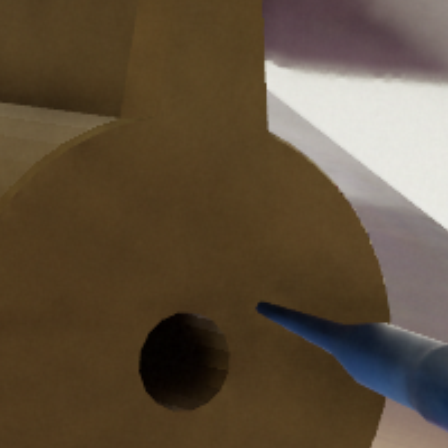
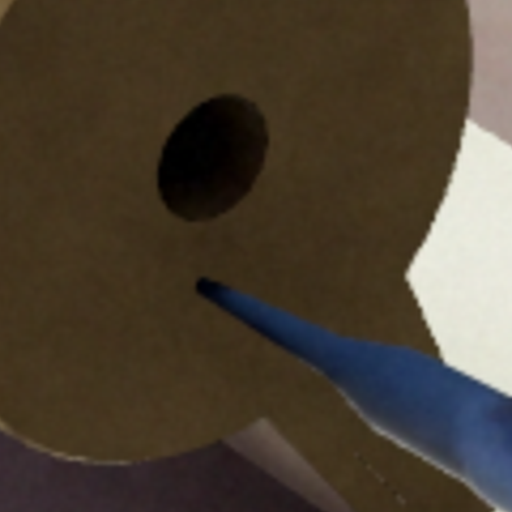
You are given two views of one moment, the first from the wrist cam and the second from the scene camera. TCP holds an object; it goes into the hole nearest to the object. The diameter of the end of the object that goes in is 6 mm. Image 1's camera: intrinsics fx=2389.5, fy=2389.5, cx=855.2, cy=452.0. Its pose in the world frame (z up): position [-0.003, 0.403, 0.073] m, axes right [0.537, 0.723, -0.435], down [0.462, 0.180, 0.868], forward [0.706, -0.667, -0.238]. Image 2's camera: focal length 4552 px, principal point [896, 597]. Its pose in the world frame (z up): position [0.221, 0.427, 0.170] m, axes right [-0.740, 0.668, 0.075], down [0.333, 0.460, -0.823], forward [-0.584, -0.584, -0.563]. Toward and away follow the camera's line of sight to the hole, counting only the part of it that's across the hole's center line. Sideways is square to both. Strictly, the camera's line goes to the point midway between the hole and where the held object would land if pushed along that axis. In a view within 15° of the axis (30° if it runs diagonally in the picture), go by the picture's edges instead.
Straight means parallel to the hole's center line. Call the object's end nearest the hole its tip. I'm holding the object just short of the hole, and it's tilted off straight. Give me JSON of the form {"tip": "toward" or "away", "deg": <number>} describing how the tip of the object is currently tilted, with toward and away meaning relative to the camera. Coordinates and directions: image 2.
{"tip": "away", "deg": 4}

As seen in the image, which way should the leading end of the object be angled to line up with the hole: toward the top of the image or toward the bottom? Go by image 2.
top

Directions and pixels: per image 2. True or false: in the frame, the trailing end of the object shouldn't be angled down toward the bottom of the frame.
False

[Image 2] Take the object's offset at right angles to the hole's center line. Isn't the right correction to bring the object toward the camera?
Yes

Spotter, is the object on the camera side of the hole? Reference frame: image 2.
No
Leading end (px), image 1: [262, 307]
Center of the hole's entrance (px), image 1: [185, 362]
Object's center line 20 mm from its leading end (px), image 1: [398, 364]
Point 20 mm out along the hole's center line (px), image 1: [330, 400]
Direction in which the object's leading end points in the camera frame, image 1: [-0.66, -0.24, 0.71]
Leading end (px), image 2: [202, 285]
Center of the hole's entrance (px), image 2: [213, 158]
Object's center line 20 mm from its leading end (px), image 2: [434, 409]
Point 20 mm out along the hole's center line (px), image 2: [446, 308]
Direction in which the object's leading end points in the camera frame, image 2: [-0.70, -0.37, 0.61]
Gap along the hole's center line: 1.9 mm
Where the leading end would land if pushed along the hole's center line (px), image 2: [181, 271]
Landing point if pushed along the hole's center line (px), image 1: [249, 304]

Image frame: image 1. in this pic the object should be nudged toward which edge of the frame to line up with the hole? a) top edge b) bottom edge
b
